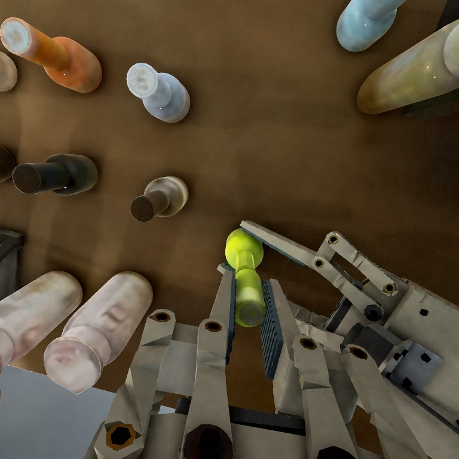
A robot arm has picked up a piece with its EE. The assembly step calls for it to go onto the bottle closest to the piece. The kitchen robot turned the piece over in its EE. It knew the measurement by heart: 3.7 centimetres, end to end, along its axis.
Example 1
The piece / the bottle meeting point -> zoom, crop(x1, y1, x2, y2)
crop(180, 240, 280, 340)
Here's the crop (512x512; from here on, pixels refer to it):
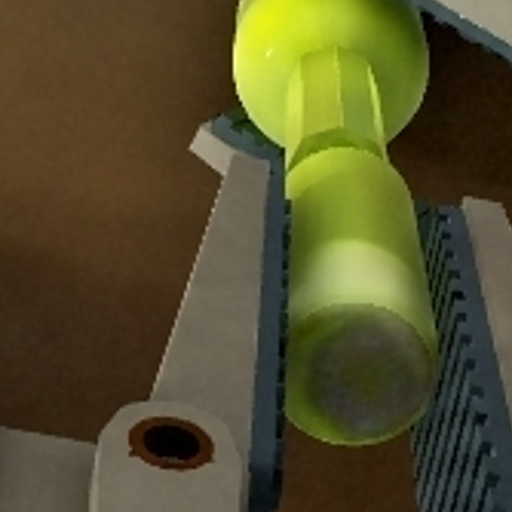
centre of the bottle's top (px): (337, 176)
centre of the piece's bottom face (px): (343, 208)
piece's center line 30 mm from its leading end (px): (351, 337)
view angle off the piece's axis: 25.5°
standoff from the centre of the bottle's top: 2.9 mm
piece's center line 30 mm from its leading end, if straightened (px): (349, 333)
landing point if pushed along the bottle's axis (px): (343, 198)
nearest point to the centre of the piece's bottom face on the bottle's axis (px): (338, 185)
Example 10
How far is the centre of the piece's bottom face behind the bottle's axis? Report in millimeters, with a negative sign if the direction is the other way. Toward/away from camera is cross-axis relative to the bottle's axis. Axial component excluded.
3.1
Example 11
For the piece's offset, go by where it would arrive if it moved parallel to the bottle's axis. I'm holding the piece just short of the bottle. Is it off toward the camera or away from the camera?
It's off away from the camera.
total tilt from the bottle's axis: 1.0°
